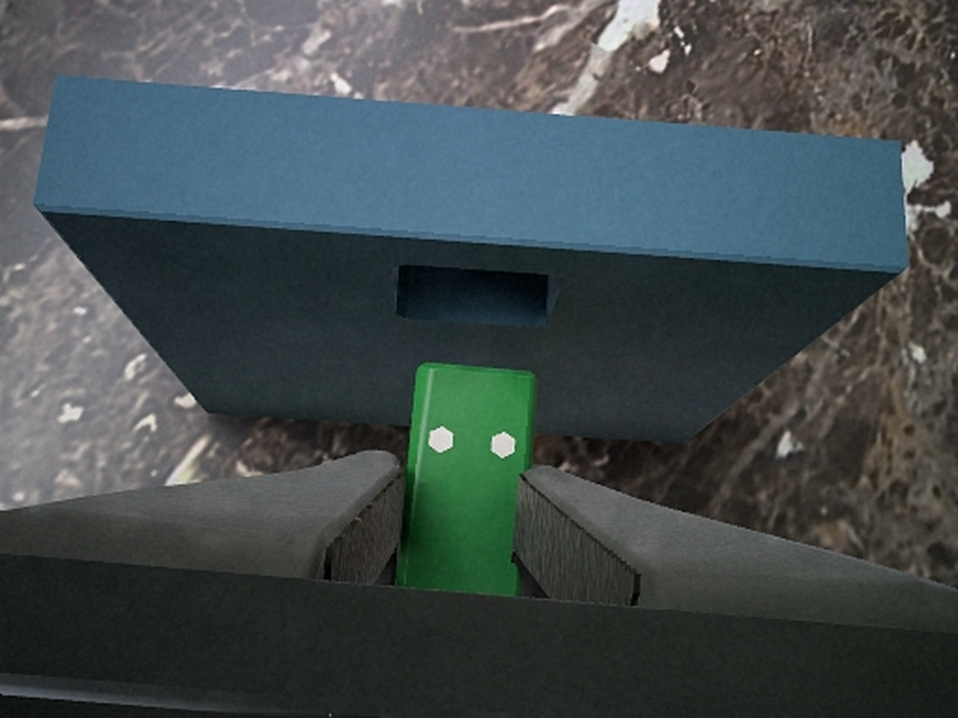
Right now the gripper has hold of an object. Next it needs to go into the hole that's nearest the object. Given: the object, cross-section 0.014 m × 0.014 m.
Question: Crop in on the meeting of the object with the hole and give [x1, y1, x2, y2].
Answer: [180, 150, 630, 600]
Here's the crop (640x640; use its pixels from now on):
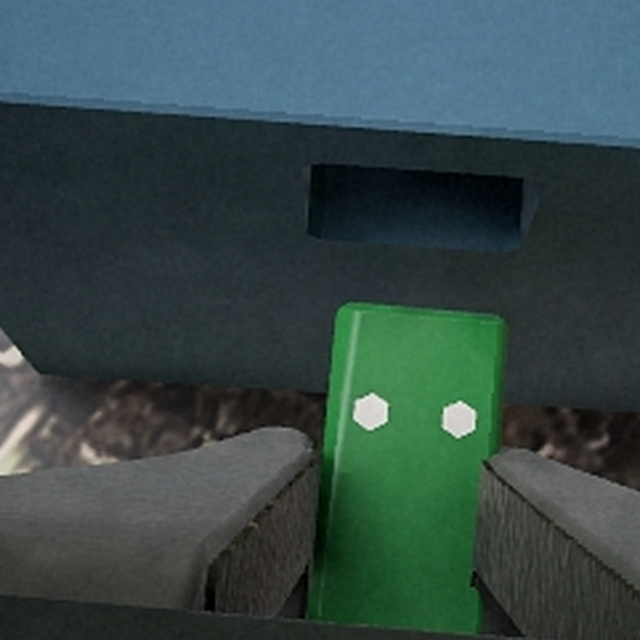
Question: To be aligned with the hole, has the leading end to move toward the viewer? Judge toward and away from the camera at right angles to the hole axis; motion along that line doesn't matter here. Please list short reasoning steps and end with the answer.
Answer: Leading end at (420, 325), hole at (419, 211)
Gap along the axis ≈ 9.2 mm
Pushed straight in, it lands at (425, 223)
Its miss has a component of 11.8 px away from the viewer
Scale that way ≈ 3.82 px/mm
Offset = 11.8 / 3.82 = 3.1 mm
Answer: Yes
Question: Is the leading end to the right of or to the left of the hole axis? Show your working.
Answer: Leading end at (420, 325), hole at (419, 211)
Gap along the axis ≈ 9.2 mm
Pushed straight in, it lands at (425, 223)
Its miss has a component of 7.3 px to the right
Scale that way ≈ 11.65 px/mm
Offset = 7.3 / 11.65 = 0.6 mm
Answer: Right
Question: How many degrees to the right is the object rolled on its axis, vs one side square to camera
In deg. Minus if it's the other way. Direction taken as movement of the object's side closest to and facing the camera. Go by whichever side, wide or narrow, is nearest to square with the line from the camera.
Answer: 1
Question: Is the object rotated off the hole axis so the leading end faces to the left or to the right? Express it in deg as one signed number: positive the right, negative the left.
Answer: 2
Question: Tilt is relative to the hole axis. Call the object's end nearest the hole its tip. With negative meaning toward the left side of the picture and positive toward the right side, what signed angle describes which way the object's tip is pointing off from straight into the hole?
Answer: +2°
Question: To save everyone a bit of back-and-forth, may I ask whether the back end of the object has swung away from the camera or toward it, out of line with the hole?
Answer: Away
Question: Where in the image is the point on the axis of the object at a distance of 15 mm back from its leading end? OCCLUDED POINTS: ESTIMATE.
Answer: (406, 501)
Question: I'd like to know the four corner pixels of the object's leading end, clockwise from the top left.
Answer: (337, 298), (510, 313), (494, 349), (339, 336)
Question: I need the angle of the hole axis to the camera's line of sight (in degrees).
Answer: 71°
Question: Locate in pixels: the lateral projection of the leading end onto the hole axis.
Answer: (413, 315)
